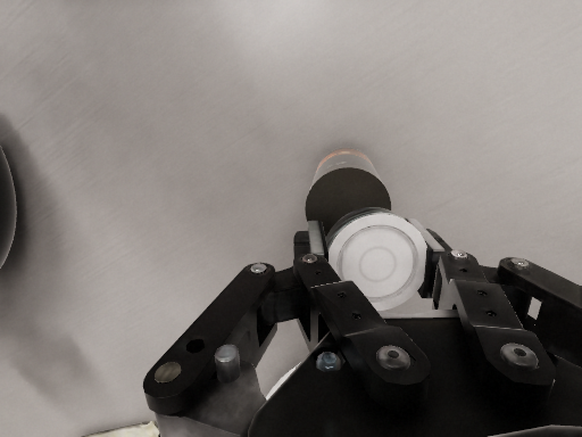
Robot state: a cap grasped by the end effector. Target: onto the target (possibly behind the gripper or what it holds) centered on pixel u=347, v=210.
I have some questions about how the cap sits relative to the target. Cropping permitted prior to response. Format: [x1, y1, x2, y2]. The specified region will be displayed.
[260, 130, 460, 330]
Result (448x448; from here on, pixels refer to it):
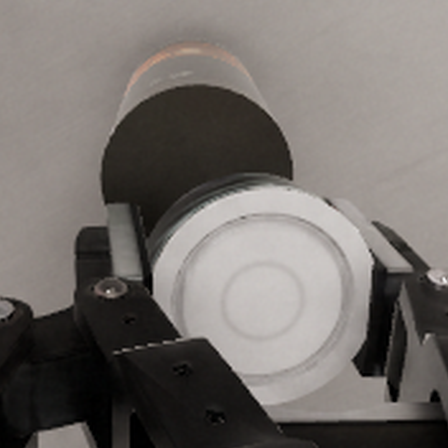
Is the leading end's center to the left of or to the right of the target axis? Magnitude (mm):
7.0 mm right
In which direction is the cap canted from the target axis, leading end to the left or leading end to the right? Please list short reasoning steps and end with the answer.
Leading end at (245, 276)
10 mm back along its center line: (258, 295)
If it were straight, that would be at (249, 299)
The difference has a component of 9.6 px to the right
At about 5.75 px/mm, that's 9.6 / 5.75 = 1.7 mm
Its rear end leans asin(1.7 / 10) = 10° that way, so its leading end points to the left
=> Left
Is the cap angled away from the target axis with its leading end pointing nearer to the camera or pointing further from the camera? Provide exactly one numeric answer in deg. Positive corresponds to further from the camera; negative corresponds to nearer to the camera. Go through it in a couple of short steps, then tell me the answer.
Leading end at (245, 276)
10 mm back along its center line: (258, 295)
If it were straight, that would be at (249, 299)
The difference has a component of 1.9 px nearer to the camera
At about 5.14 px/mm, that's 1.9 / 5.14 = 0.4 mm
Its rear end leans asin(0.4 / 10) = 2° that way, so its leading end points further from the camera
=> 2
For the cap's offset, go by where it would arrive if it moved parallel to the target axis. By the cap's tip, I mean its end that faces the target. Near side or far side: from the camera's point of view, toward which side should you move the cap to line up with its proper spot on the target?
Near side
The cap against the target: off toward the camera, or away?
away
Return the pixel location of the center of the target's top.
(195, 179)
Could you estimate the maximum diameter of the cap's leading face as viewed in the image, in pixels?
215
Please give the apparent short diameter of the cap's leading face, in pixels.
196
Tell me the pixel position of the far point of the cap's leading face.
(258, 372)
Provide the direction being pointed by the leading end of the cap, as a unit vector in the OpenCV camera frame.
[-0.02, -0.24, 0.97]
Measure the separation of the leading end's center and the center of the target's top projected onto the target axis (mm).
20.0
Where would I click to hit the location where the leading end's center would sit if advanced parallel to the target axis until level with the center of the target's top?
(237, 239)
